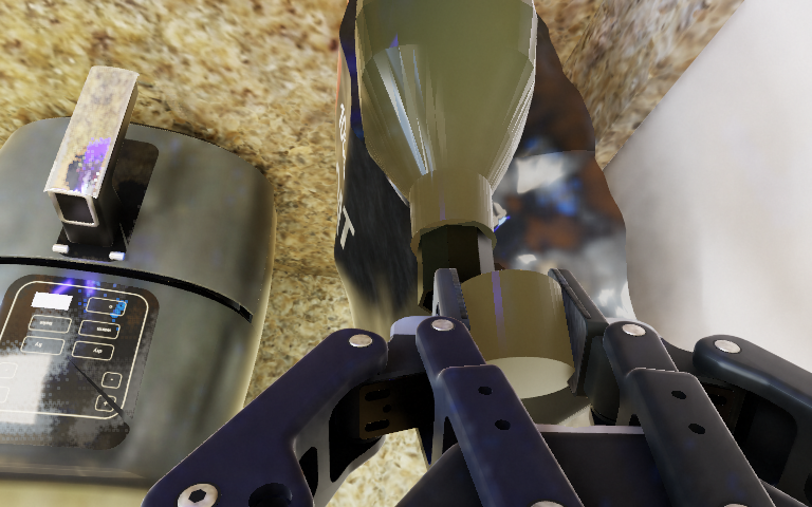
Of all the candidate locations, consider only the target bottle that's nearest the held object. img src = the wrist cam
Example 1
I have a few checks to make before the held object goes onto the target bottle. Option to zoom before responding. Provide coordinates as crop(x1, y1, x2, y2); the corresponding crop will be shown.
crop(340, 110, 680, 450)
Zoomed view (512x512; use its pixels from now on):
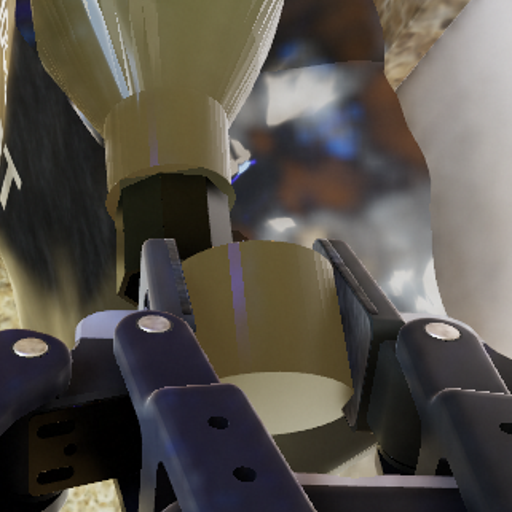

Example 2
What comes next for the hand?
Move the held object 15 mm to the left and 17 mm further from the camera. Then slide it straight on.

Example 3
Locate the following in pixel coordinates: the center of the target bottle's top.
(176, 288)

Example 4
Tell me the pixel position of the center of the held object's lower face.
(249, 281)

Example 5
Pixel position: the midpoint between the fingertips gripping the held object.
(239, 279)

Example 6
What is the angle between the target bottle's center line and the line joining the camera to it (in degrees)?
62.3°

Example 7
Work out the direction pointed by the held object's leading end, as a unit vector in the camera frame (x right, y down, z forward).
[0.01, -0.83, 0.55]

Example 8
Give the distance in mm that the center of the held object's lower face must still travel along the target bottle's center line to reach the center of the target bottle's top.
8 mm

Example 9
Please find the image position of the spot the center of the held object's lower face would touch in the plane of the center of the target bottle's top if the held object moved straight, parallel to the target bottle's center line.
(244, 244)
